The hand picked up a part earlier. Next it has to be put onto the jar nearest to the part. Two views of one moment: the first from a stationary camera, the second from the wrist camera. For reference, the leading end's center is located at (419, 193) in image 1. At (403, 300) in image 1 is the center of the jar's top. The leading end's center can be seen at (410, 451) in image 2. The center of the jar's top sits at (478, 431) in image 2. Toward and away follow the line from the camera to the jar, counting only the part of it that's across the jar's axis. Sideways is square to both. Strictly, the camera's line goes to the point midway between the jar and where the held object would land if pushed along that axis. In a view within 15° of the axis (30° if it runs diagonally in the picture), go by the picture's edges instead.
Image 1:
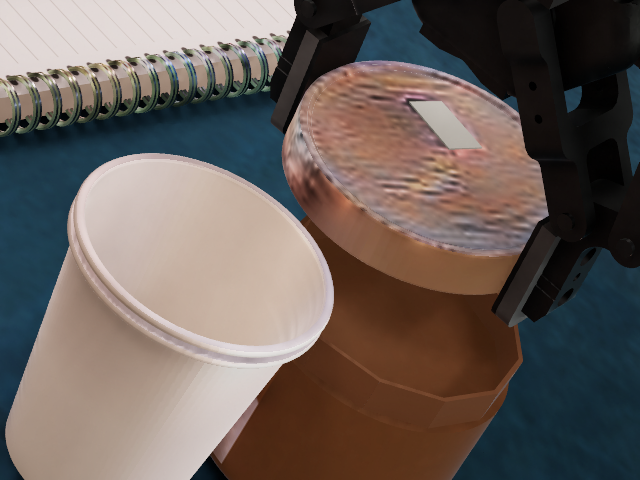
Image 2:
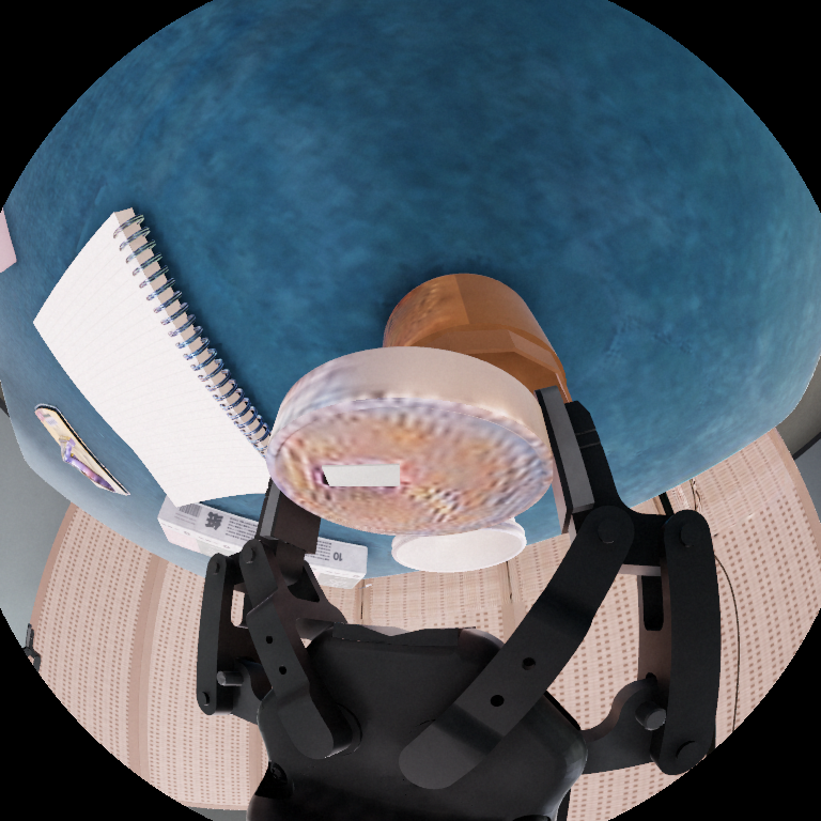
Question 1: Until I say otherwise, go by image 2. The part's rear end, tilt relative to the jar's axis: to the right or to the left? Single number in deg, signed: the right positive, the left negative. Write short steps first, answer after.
Leading end at (410, 451)
10 mm back along its center line: (409, 480)
If it were straight, that would be at (410, 478)
The difference has a component of 1.4 px to the left
At about 3.37 px/mm, that's 1.4 / 3.37 = 0.4 mm
Its rear end leans asin(0.4 / 10) = 2° that way, so its leading end points to the right
Final answer: -2
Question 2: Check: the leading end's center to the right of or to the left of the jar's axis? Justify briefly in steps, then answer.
Leading end at (410, 451), jar at (478, 431)
Gap along the axis ≈ 17.6 mm
Pushed straight on, it lands at (411, 412)
Its miss has a component of 65.3 px to the left
Scale that way ≈ 2.74 px/mm
Offset = 65.3 / 2.74 = 23.8 mm
Final answer: left
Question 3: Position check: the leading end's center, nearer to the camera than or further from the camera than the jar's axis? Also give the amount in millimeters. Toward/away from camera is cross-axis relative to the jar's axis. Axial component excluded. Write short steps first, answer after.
Image 2: leading end at (410, 451), jar at (478, 431)
Image 1: leading end at (419, 193), jar at (403, 300)
Let g be the gap along the axis, d the offset away from image 2's camera, and s the offset to the right in image 2
s ≈ -23.8 mm
In image 2 it looks 2.7 mm out along the axis: 0.76 g + 0.64 d + 0.08 s = 2.7
In image 1 it looks 28.5 mm out along the axis: 0.82 g - 0.49 d - 0.31 s = 28.5
Solving: g = 17.6 mm, d = -13.7 mm
Final answer: 13.7 mm nearer
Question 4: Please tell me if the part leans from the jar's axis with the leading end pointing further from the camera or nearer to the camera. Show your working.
If it were straight, the part would be seen about 53° from end-on
It's seen about 58° from end-on
Its rear end leans 58 - 53 = 5° further from the camera, so its leading end points nearer to the camera
Final answer: nearer
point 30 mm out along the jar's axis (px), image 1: (450, 225)
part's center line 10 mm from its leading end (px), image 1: (431, 167)
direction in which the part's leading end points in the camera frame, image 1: [-0.33, 0.72, 0.61]
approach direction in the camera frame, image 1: [-0.42, 0.70, 0.58]
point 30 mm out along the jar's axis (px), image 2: (489, 500)
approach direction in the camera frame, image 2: [0.01, -0.71, 0.71]
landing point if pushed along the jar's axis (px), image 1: (392, 236)
